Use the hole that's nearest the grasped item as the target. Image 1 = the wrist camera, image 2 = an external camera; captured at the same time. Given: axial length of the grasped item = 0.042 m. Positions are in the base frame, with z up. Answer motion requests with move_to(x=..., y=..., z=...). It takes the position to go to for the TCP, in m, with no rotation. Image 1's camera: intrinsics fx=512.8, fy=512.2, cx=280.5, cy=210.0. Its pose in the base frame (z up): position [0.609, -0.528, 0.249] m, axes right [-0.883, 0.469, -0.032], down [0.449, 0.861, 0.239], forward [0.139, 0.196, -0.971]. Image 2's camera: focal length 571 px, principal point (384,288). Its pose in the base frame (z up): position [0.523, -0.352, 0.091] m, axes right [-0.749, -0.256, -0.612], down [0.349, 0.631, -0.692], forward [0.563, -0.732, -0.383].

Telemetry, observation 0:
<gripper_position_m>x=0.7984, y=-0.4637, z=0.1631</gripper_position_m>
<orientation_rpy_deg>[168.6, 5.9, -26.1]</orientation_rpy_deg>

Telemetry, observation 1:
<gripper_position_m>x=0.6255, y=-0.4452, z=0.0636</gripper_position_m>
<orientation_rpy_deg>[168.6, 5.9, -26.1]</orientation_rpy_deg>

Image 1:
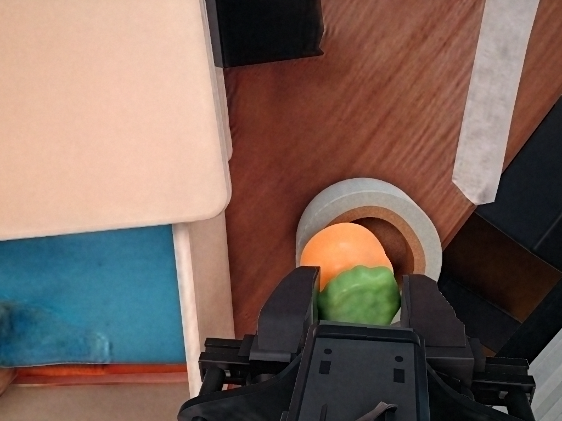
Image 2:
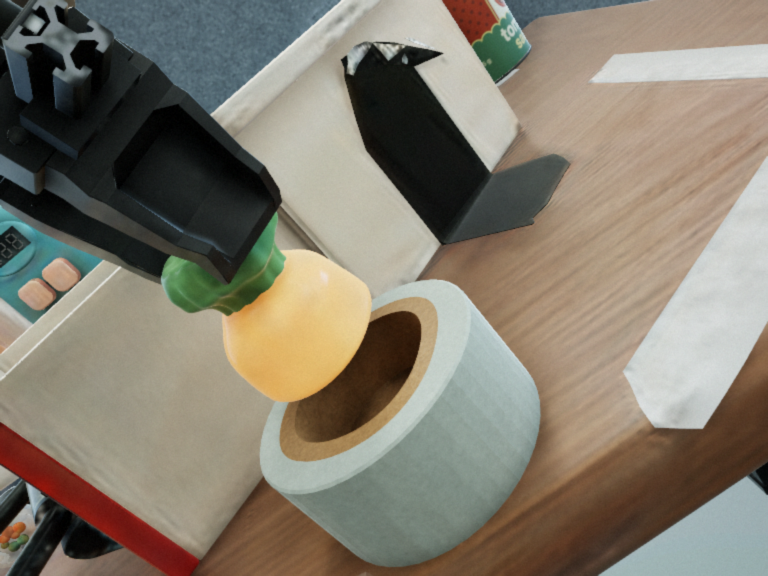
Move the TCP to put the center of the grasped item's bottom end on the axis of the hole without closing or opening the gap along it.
move_to(x=0.6159, y=-0.4374, z=0.0636)
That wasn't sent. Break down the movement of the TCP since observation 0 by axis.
x=-0.1729, y=0.0185, z=-0.0995
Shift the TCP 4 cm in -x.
move_to(x=0.5855, y=-0.4452, z=0.0636)
